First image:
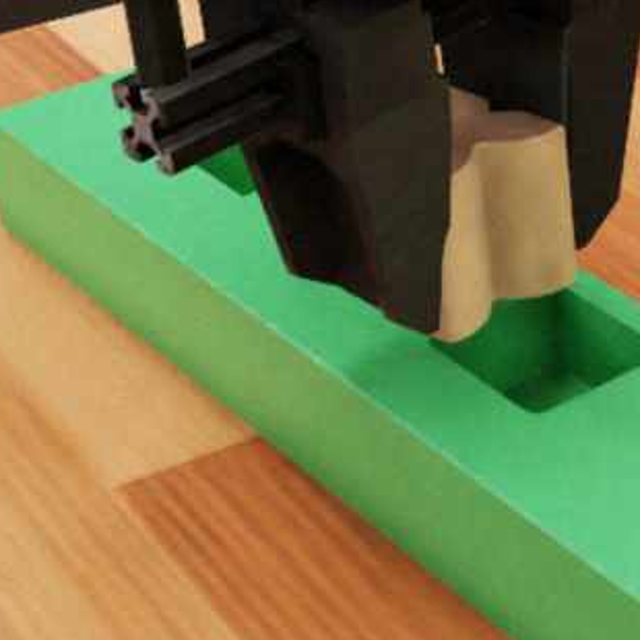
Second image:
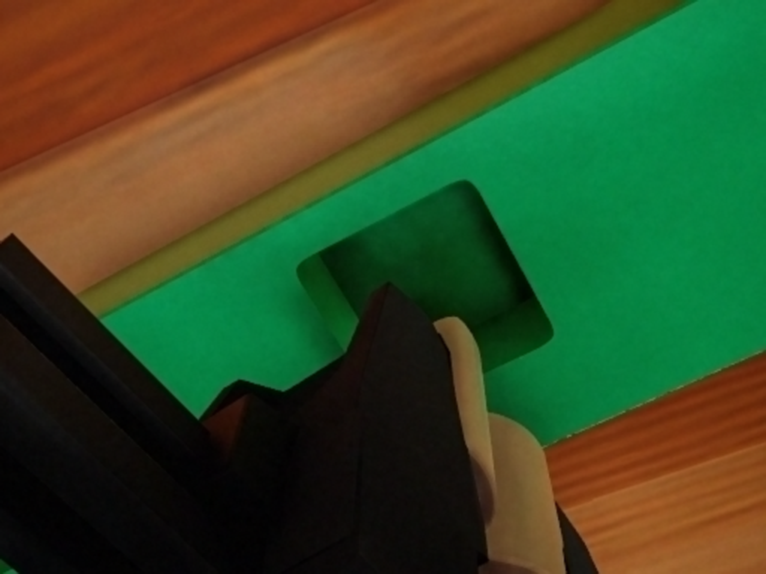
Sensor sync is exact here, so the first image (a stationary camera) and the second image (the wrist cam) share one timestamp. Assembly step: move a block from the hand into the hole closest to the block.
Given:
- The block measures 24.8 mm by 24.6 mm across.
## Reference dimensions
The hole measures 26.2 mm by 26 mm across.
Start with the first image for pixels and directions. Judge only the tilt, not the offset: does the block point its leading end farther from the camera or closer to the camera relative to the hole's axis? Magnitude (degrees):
1 degree closer
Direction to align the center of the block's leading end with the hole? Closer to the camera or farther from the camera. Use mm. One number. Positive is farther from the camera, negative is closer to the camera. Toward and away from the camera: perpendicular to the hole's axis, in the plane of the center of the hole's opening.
+0.5
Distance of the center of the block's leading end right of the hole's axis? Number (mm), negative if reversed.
-11.7
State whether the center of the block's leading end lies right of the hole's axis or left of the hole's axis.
left
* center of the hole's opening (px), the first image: (546, 346)
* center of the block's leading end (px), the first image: (464, 283)
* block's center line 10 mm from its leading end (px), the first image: (457, 223)
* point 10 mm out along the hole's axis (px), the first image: (545, 288)
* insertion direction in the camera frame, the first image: [0.03, 0.86, 0.50]
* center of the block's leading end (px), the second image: (416, 425)
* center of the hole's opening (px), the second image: (426, 303)
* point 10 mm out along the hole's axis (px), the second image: (429, 336)
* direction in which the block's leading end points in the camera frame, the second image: [0.04, -0.45, 0.89]
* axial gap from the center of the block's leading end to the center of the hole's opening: 11.3 mm
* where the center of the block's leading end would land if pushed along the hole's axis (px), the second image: (415, 380)
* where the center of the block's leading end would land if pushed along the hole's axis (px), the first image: (466, 349)
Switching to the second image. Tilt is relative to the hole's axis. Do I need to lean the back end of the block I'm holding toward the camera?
Yes.
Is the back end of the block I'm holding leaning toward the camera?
No.
